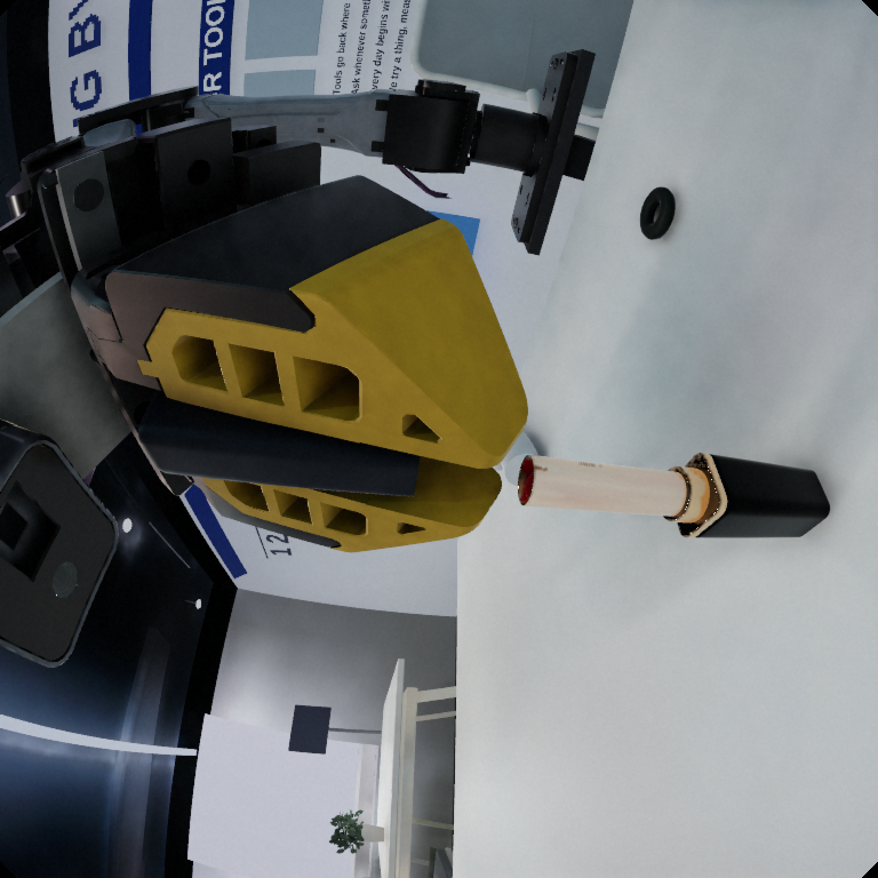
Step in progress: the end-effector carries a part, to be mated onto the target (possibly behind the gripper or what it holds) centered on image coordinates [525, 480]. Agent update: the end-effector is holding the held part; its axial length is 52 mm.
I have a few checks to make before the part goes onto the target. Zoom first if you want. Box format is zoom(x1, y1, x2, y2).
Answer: zoom(200, 290, 610, 700)
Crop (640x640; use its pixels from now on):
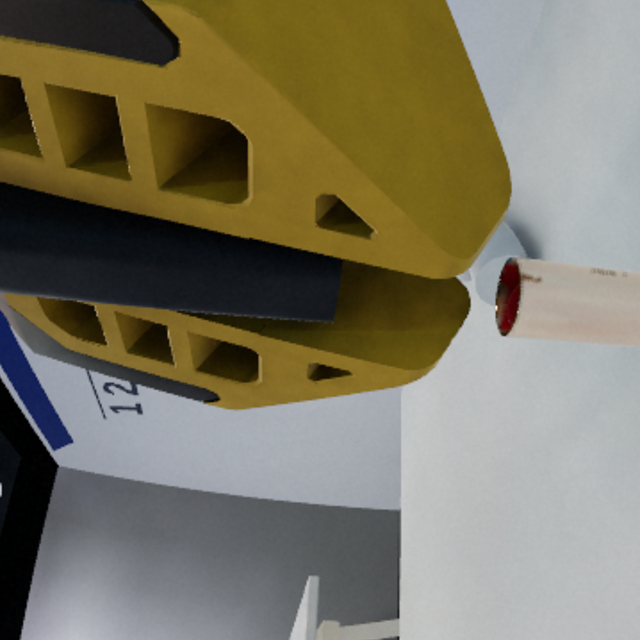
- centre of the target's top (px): (506, 296)
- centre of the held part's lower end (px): (338, 246)
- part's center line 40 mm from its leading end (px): (18, 221)
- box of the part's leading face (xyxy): [331, 157, 346, 331]
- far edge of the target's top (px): (495, 294)
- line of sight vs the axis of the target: 72°
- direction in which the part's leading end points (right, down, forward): [0.99, 0.08, 0.11]
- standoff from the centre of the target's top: 19 mm
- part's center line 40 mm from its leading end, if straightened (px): (21, 206)
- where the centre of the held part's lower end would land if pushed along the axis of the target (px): (497, 264)
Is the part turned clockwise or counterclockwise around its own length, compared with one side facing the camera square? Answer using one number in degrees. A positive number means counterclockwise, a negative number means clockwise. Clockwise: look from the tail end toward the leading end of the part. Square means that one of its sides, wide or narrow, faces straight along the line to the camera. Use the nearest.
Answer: 36
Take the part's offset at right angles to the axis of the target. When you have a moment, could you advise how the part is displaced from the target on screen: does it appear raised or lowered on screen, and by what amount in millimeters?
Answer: Raised, 4 mm
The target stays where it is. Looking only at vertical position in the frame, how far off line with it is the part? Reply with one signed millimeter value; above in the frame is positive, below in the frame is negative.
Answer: +4 mm
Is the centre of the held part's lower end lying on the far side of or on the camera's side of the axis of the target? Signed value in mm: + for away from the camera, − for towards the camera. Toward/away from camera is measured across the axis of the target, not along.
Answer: 5
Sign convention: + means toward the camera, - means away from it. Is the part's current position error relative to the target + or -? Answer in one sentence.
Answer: The error is -.
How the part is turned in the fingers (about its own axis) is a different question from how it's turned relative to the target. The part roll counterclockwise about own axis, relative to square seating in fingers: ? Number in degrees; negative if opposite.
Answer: -4
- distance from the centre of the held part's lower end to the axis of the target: 6 mm
